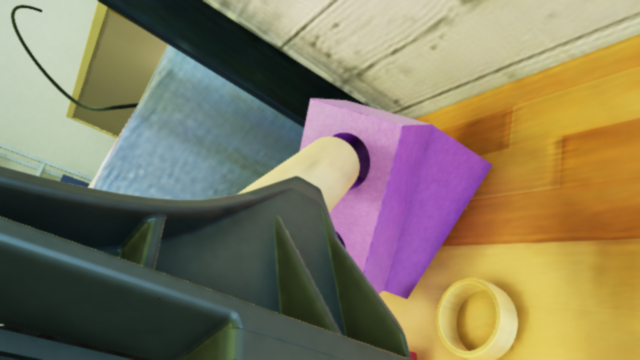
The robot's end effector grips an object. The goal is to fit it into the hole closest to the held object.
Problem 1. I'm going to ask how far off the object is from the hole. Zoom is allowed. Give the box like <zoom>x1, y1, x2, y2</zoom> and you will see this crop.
<zoom>290, 110, 430, 250</zoom>
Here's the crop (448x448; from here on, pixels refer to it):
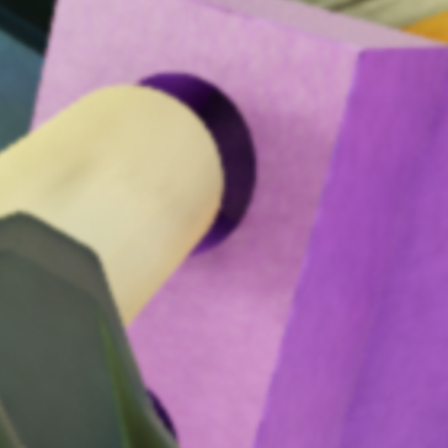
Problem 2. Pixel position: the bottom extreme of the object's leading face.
[157, 259]
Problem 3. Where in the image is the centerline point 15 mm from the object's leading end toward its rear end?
[102, 202]
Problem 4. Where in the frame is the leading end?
[134, 173]
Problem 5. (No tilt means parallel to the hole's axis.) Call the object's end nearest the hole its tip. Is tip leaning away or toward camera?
away
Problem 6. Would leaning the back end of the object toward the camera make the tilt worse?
Yes
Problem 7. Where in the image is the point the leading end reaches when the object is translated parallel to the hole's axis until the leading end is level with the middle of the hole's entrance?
[166, 168]
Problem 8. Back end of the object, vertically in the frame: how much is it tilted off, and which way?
13°, down
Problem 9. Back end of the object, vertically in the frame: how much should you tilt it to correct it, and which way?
13°, up
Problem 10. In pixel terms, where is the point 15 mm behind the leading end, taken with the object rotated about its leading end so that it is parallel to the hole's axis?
[81, 182]
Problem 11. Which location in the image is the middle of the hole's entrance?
[173, 164]
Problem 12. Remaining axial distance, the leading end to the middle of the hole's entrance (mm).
9.7 mm
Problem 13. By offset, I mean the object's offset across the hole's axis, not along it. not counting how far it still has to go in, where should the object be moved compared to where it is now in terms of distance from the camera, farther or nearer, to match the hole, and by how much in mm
nearer, 1.5 mm
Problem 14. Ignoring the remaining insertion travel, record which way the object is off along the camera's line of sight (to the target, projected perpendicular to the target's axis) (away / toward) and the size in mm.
Away, 1.5 mm
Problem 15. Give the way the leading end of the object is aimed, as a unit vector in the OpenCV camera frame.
[0.35, -0.32, 0.88]
